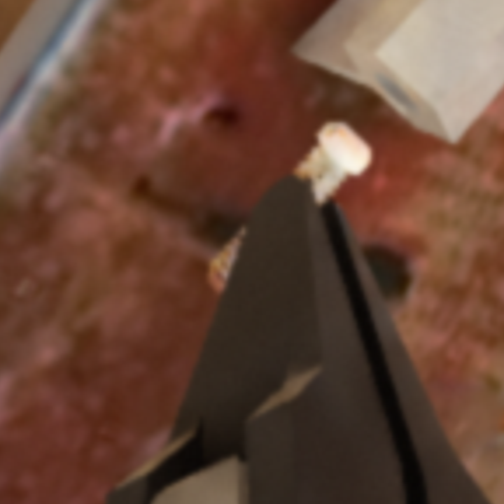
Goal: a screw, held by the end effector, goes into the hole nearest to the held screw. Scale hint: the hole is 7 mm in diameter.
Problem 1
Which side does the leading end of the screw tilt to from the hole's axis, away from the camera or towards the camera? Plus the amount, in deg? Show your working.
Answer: If it were straight, the screw would be seen about 81° from end-on
It's seen about 98° from end-on
Its rear end leans 98 - 81 = 17° away from the camera, so its leading end points towards the camera
Final answer: 17° towards

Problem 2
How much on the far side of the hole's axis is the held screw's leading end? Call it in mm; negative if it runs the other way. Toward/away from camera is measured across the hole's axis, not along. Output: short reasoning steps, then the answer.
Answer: Leading end at (355,135), hole at (396,93)
Gap along the axis ≈ 7.4 mm
Pushed straight in, it lands at (397,87)
Its miss has a component of 4.6 px towards the camera
Scale that way ≈ 1.81 px/mm
Offset = 4.6 / 1.81 = 2.5 mm
Final answer: -2.5

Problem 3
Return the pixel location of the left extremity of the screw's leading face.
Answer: (335,115)

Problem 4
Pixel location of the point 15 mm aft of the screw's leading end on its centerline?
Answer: (268,231)

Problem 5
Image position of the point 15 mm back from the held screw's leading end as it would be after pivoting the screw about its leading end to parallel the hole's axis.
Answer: (265,235)

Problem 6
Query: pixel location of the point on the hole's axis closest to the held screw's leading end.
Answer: (355,139)
